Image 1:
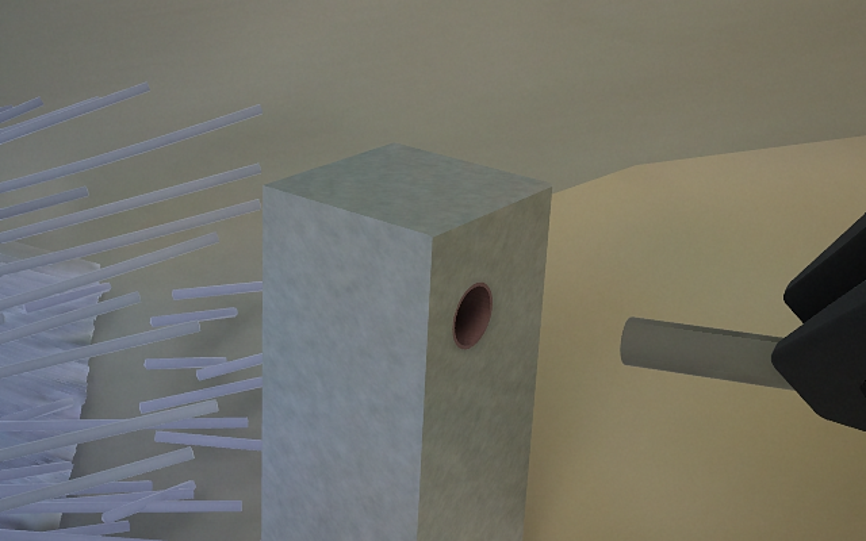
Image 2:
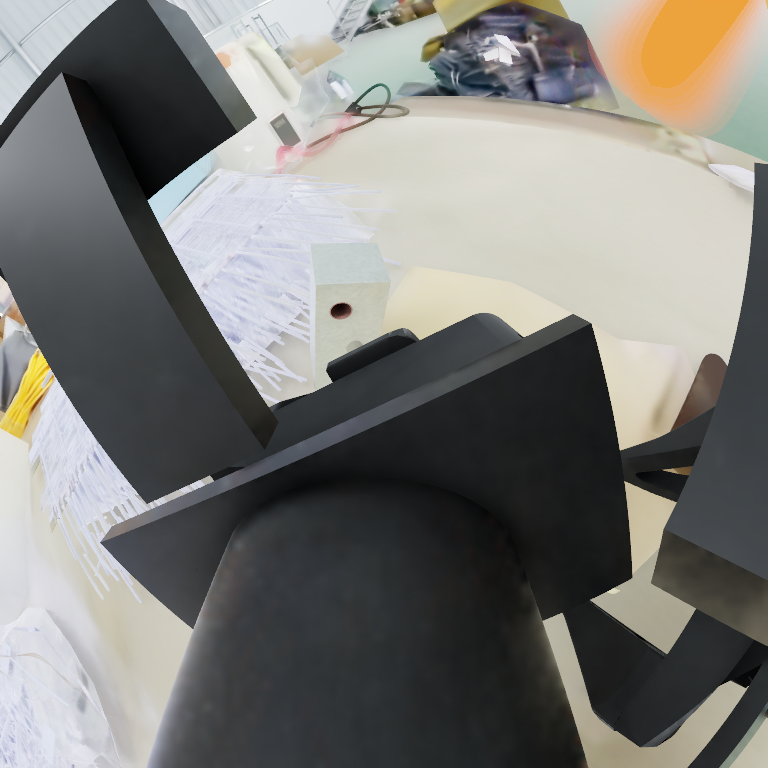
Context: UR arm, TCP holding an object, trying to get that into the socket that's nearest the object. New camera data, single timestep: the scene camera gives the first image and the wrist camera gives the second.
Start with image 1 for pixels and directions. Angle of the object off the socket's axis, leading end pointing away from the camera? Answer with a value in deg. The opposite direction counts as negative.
-9

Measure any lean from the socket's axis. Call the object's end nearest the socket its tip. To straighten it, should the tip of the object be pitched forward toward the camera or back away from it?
The tip should be pitched back away from the camera.

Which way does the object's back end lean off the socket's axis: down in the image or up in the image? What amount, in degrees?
up, 9°
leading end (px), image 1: (626, 340)
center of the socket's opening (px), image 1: (472, 316)
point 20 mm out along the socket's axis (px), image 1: (571, 348)
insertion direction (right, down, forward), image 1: [-0.81, -0.25, 0.54]
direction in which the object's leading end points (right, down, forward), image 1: [-0.91, -0.12, 0.39]
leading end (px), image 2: (353, 346)
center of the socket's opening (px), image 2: (341, 311)
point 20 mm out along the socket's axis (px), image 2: (346, 338)
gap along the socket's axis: 29.0 mm
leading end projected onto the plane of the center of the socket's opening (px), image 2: (345, 305)
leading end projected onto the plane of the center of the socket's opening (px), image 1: (480, 293)

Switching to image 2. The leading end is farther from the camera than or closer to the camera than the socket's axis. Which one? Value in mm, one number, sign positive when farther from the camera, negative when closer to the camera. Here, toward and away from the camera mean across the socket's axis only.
-3.1
